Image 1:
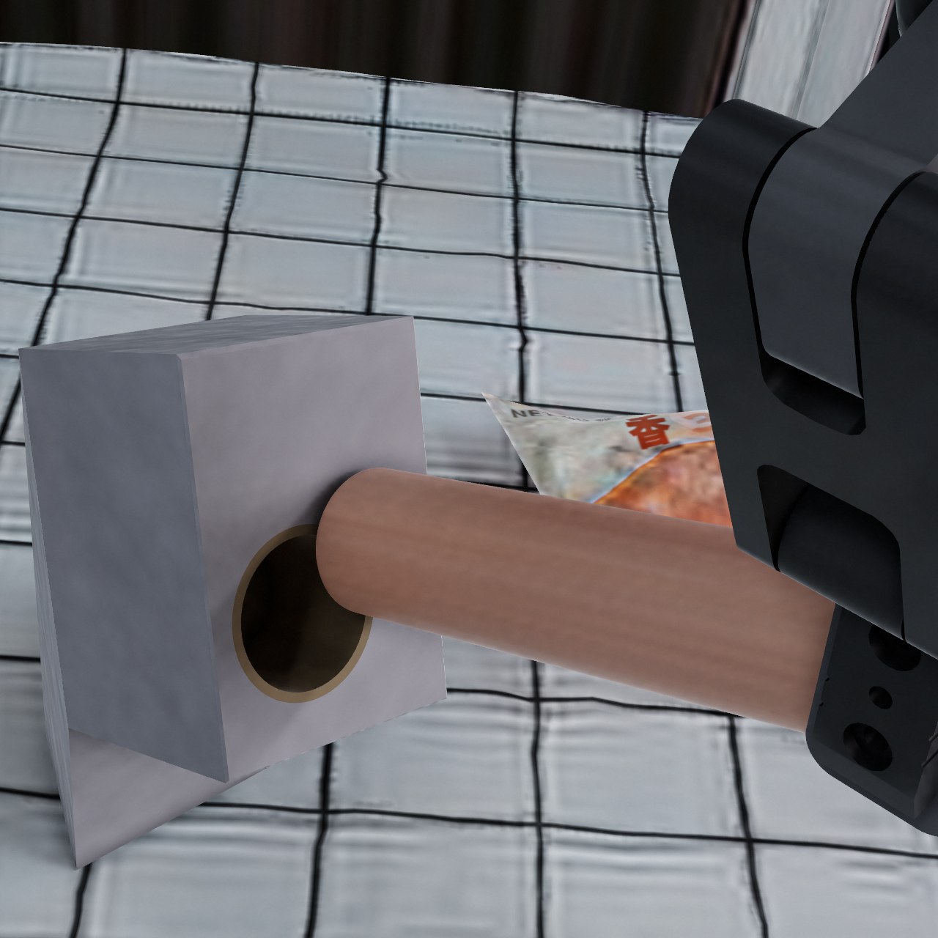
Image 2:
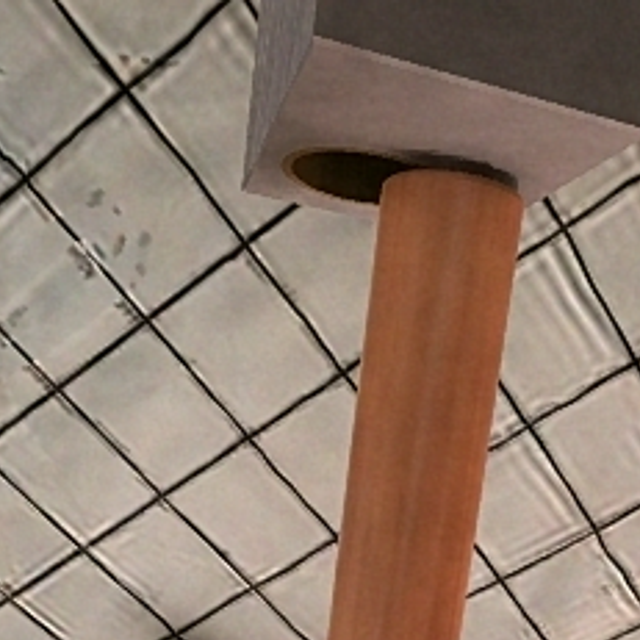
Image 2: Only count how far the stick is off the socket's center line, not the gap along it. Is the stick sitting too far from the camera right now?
No

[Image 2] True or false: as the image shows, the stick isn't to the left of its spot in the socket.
True

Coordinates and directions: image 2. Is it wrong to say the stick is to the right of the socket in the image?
No

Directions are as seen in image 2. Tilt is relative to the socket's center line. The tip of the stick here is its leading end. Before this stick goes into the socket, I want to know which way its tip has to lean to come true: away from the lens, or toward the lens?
Away from the lens

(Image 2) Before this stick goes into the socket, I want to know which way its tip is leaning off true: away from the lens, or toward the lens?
Toward the lens

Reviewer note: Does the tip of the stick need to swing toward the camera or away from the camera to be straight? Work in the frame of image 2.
The tip needs to swing 3° away from the camera.
